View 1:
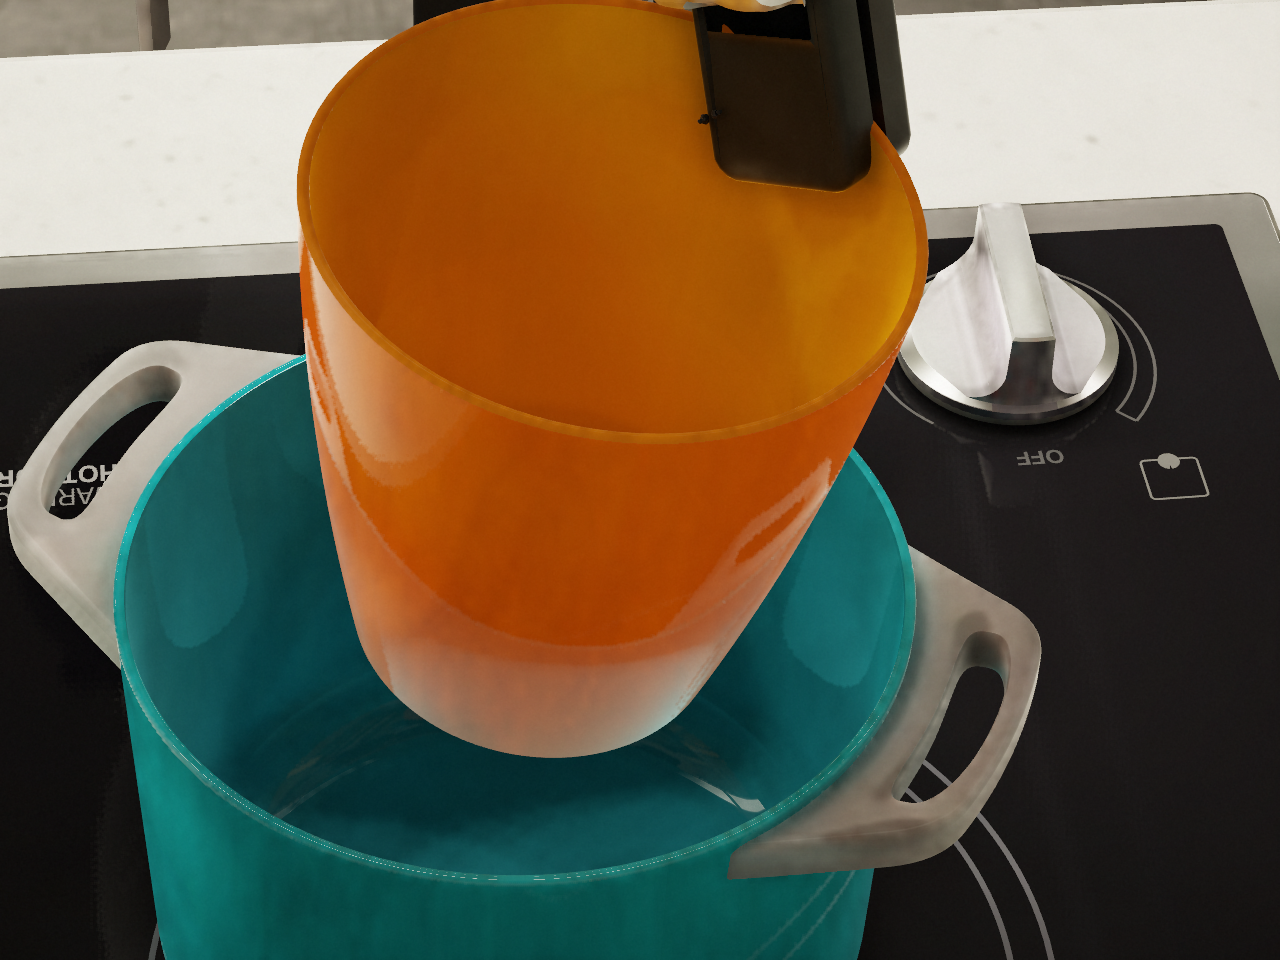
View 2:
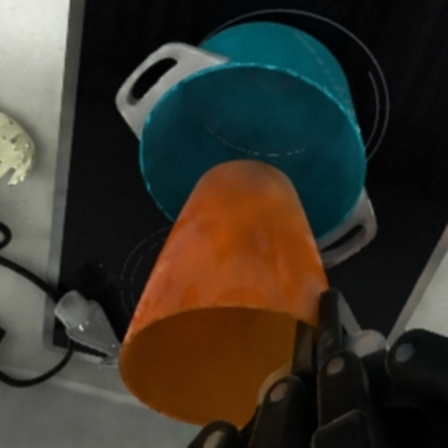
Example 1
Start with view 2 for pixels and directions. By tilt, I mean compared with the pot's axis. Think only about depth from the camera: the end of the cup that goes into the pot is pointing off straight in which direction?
Toward the camera
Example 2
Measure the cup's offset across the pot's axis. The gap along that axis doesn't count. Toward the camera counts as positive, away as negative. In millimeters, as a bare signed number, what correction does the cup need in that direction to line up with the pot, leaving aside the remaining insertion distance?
14
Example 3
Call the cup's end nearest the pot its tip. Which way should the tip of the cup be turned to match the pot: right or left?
Right
